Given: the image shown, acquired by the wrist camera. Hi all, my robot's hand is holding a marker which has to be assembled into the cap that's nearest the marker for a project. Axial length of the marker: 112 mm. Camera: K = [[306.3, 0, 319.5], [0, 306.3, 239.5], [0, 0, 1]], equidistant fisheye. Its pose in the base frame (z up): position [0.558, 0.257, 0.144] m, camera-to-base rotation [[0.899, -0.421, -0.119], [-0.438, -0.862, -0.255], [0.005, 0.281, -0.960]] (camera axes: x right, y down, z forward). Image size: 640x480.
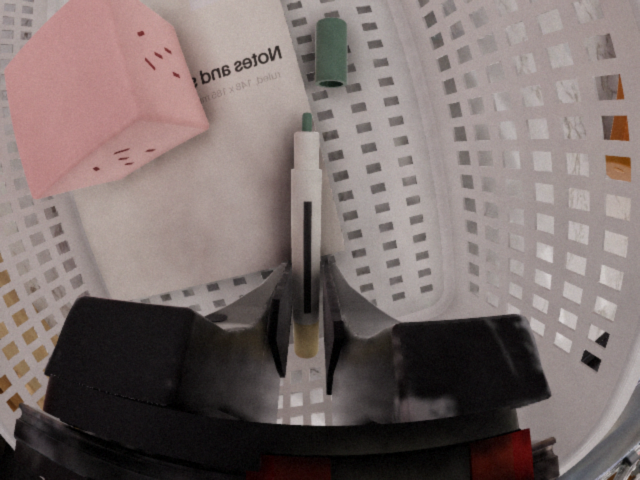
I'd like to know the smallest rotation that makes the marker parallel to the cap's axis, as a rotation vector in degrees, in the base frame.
[-3, 2, 0]
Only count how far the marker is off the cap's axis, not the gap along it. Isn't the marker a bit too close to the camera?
Yes
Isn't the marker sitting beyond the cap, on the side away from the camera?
No
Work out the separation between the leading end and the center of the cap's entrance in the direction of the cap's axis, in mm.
14.2
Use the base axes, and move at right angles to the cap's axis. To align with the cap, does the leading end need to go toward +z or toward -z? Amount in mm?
8.6 mm -z
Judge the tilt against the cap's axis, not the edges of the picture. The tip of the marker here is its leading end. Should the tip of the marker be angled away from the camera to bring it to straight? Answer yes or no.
yes
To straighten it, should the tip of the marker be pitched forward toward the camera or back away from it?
The tip should be pitched back away from the camera.
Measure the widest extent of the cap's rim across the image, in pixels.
24
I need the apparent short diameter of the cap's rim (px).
6
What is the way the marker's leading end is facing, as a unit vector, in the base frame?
[0.45, 0.89, 0.03]
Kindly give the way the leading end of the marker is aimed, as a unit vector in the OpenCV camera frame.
[0.02, -0.95, -0.31]
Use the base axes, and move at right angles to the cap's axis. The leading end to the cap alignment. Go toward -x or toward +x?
+x
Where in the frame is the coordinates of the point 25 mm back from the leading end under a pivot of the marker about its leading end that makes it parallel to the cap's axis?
(306, 174)
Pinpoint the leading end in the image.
(307, 112)
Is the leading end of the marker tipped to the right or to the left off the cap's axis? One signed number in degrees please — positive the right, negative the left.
+0.3
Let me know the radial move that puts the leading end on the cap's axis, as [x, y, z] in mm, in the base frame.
[8.4, -4.6, -8.6]
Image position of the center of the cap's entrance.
(331, 84)
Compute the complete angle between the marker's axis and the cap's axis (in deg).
3.9
